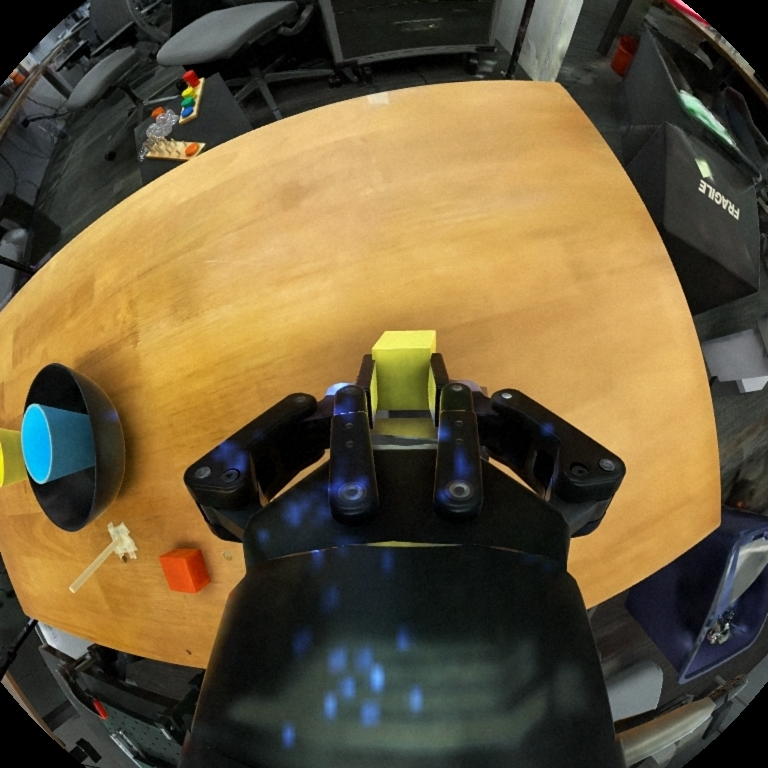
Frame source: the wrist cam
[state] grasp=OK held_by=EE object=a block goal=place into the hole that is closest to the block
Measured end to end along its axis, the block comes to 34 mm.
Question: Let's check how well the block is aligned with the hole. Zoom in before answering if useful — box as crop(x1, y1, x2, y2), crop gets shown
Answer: crop(340, 320, 480, 460)
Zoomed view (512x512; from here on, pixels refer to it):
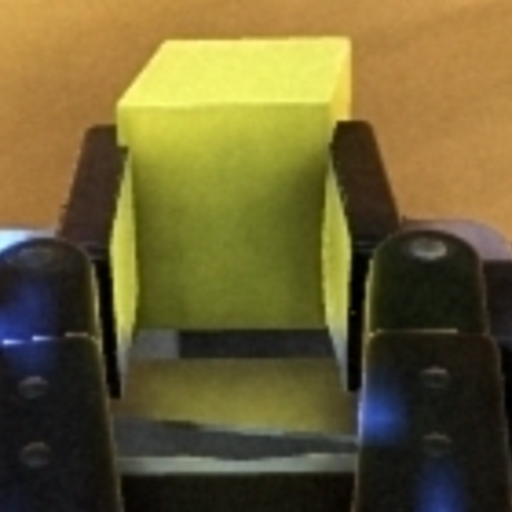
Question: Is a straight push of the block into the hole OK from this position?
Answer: Yes. It's lined up and straight, so guide it straight in.
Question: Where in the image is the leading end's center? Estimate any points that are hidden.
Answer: [245, 283]
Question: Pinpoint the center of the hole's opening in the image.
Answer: [248, 306]
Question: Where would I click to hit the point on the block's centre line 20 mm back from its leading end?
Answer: [242, 159]
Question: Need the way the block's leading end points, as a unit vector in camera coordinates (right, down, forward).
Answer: [0.05, 0.90, 0.44]
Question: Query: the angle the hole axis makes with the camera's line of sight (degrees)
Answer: 61
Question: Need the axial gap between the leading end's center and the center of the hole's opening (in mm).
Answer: 3.8
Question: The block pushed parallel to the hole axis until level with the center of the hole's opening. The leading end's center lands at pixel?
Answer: [246, 306]
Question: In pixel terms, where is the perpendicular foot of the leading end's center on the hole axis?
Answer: [247, 283]
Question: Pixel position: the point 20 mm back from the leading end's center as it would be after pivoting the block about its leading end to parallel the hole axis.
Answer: [241, 159]
